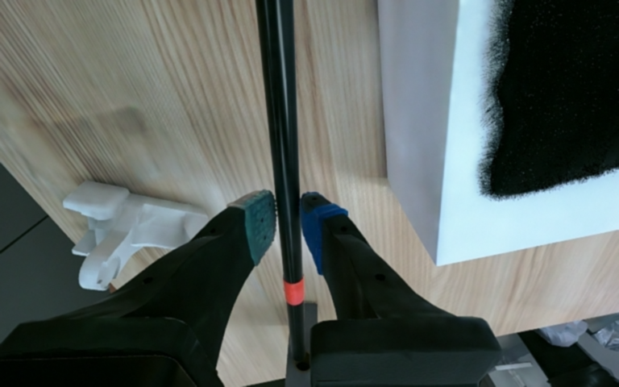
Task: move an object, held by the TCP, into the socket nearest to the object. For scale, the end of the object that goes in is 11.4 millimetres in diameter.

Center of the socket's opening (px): (303, 361)
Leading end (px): (298, 354)
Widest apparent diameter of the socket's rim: 19 px
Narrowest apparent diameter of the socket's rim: 18 px
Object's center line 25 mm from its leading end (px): (297, 339)
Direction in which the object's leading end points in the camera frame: [0.01, 0.82, 0.57]
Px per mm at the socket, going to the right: 1.3
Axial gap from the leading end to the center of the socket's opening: 2.4 mm
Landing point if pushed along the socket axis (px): (298, 356)
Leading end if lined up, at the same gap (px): (303, 359)
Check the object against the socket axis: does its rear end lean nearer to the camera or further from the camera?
Nearer
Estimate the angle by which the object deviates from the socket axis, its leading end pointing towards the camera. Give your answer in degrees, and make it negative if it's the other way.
-4
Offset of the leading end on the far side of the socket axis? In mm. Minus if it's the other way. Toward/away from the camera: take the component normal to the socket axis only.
3.4
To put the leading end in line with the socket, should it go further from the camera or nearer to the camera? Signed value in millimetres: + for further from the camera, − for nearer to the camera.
-3.4
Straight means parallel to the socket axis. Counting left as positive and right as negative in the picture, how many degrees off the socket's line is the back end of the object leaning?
4°
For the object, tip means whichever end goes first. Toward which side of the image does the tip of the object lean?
Right
